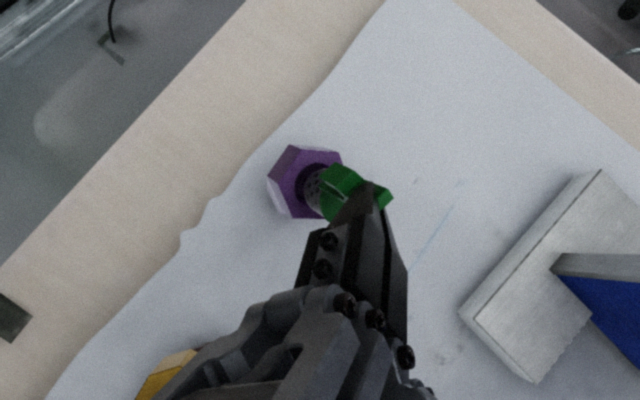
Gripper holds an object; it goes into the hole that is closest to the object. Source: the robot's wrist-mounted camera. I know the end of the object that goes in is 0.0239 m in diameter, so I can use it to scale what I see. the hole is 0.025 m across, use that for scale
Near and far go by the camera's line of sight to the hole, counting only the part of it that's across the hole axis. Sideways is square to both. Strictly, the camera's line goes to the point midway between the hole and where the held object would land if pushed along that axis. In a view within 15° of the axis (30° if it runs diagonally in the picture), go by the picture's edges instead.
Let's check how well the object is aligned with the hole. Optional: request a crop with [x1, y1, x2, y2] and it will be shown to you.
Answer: [260, 130, 440, 310]
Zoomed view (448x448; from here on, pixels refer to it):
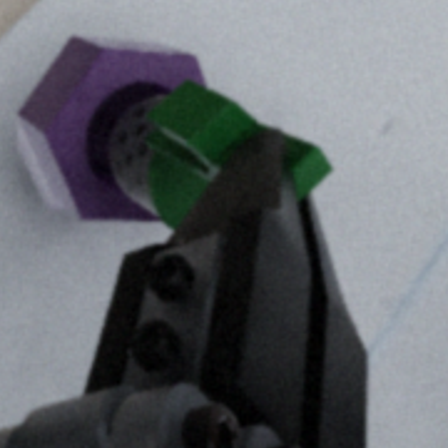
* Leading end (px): (152, 144)
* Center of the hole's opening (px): (140, 138)
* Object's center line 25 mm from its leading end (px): (206, 173)
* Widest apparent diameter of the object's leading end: 98 px
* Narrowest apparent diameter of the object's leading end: 86 px
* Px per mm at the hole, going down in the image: 4.6
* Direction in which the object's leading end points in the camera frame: [-0.41, -0.25, 0.88]
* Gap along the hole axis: 2 mm
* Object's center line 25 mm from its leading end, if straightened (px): (205, 175)
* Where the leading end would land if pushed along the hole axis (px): (148, 142)
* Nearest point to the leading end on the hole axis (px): (144, 141)
